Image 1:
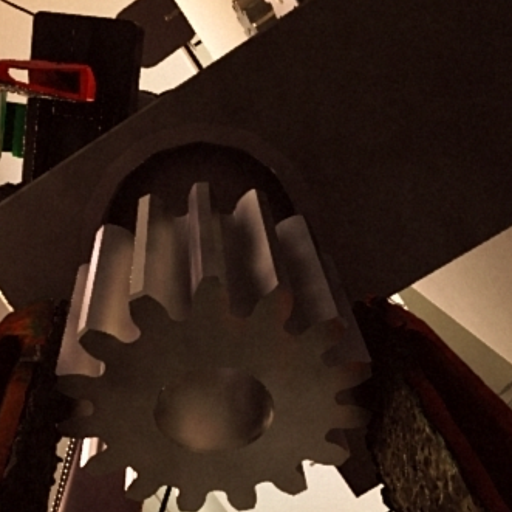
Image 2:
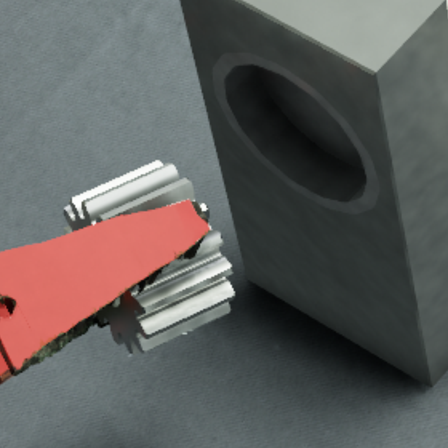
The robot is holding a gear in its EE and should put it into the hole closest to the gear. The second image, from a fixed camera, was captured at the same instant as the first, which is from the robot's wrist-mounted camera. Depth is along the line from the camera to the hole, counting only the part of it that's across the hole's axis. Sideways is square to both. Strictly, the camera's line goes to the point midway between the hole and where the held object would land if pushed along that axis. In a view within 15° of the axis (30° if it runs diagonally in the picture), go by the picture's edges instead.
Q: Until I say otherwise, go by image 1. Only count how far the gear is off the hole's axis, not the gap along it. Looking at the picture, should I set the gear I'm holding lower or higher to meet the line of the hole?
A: higher

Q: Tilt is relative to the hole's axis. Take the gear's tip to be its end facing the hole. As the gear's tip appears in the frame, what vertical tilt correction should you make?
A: Tip tilted down

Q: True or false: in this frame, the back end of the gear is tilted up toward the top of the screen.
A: False

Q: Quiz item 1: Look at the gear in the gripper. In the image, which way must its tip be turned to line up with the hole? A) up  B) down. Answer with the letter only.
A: B

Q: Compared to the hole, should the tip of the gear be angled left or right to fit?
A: Right.
